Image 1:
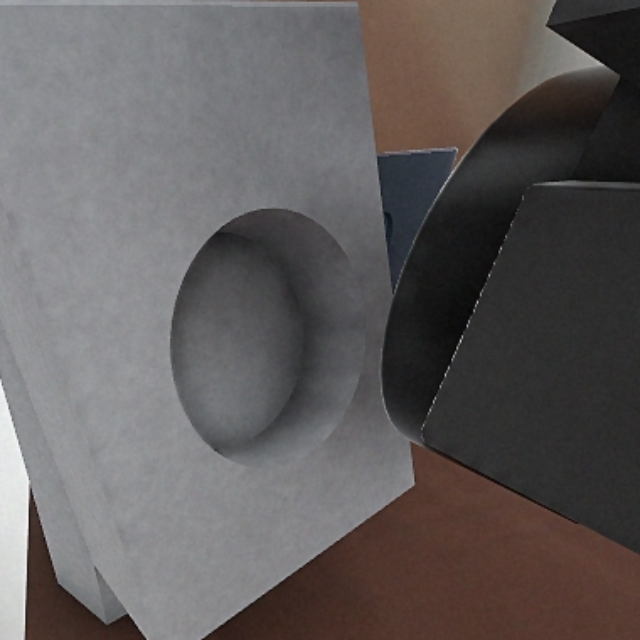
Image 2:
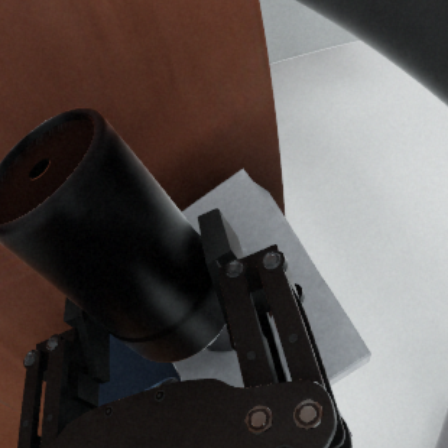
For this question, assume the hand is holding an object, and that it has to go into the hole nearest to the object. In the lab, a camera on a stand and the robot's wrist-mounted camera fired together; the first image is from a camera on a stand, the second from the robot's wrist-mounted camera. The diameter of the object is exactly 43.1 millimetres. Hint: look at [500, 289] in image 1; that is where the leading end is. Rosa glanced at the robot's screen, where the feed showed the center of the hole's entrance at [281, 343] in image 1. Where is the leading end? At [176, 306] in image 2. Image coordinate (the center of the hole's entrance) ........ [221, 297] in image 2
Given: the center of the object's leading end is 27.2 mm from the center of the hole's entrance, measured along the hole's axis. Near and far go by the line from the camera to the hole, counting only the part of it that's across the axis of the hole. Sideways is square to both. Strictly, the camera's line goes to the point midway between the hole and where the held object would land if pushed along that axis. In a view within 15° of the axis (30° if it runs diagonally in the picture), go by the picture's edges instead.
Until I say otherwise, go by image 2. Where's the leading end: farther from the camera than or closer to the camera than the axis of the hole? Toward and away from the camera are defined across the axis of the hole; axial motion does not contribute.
farther

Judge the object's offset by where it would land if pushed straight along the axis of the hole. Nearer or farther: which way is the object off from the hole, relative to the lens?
Farther

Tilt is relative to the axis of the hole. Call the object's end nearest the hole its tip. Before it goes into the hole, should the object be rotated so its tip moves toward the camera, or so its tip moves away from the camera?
It should be rotated so its tip moves away from the camera.

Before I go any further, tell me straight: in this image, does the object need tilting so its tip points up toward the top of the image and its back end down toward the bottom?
Yes

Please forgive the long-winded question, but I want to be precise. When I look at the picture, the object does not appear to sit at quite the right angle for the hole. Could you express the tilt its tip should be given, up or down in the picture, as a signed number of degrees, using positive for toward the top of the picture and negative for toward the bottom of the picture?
+11°
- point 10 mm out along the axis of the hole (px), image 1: [328, 343]
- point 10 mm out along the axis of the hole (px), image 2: [214, 291]
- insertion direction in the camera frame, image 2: [0.43, 0.17, 0.89]
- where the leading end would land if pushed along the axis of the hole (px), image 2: [203, 319]
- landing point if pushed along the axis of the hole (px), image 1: [322, 307]
